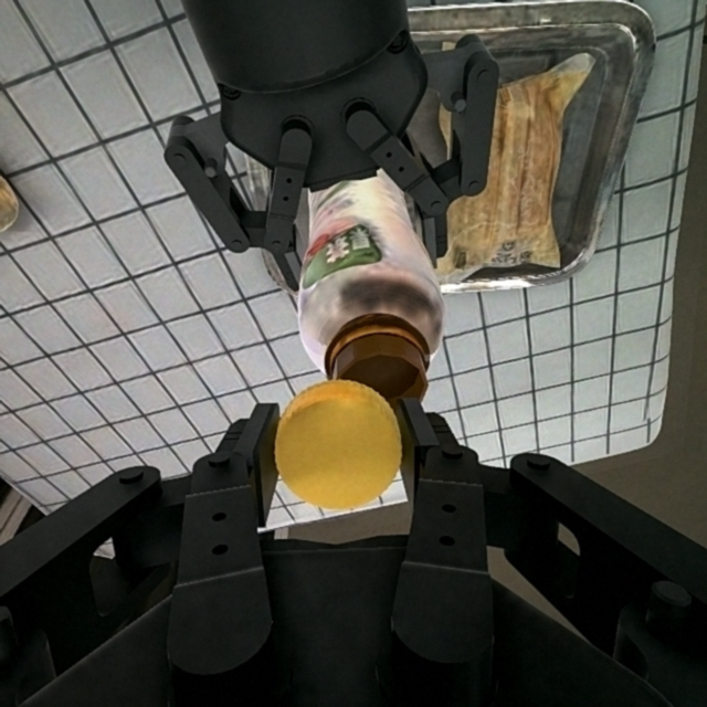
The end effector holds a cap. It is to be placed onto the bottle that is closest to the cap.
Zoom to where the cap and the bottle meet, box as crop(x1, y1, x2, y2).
crop(190, 280, 470, 560)
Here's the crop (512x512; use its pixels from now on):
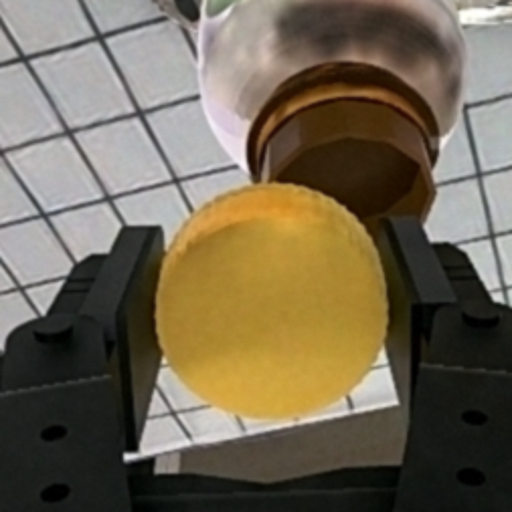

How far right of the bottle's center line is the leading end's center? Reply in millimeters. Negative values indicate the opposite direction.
-15.7

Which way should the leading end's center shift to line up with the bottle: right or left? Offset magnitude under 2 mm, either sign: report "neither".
Right

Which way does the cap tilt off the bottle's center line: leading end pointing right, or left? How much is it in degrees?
1 deg left

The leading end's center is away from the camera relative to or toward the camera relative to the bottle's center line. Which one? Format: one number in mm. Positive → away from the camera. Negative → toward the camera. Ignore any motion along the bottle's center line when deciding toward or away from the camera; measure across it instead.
+1.4

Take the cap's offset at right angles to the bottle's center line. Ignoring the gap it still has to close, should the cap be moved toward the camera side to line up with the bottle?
Yes

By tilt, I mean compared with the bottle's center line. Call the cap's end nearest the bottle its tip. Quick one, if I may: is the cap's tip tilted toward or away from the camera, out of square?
Away

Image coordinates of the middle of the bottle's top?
(349, 199)

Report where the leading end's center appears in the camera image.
(272, 286)

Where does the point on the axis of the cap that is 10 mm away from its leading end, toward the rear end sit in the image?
(272, 312)

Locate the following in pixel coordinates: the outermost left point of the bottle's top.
(262, 206)

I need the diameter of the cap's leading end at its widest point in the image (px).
223

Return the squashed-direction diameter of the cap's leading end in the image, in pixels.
202

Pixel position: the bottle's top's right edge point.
(436, 193)

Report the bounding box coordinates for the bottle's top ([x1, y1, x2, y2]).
[263, 132, 436, 259]

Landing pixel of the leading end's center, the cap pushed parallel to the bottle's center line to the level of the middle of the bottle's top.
(270, 211)
